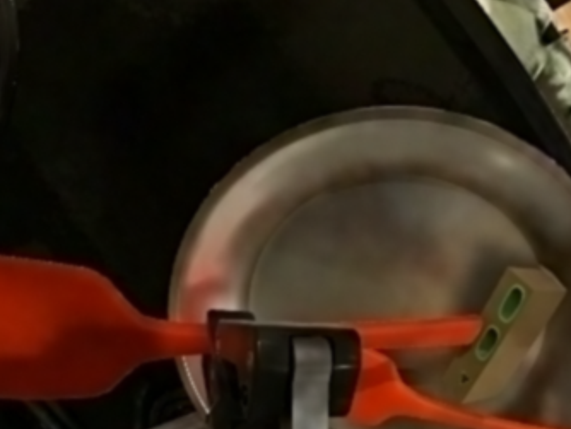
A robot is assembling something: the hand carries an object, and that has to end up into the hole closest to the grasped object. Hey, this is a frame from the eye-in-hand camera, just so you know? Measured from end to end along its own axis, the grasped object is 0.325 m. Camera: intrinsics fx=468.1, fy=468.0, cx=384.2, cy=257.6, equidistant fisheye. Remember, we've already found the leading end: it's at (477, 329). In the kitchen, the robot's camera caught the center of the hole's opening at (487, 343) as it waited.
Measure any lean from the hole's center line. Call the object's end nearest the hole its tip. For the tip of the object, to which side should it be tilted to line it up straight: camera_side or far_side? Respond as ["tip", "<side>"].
["tip", "far_side"]

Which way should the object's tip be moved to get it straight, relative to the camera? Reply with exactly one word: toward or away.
away
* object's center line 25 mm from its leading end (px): (447, 331)
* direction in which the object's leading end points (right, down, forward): [0.83, 0.05, 0.55]
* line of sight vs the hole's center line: 40 deg
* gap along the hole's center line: 9 mm
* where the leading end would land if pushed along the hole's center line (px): (486, 328)
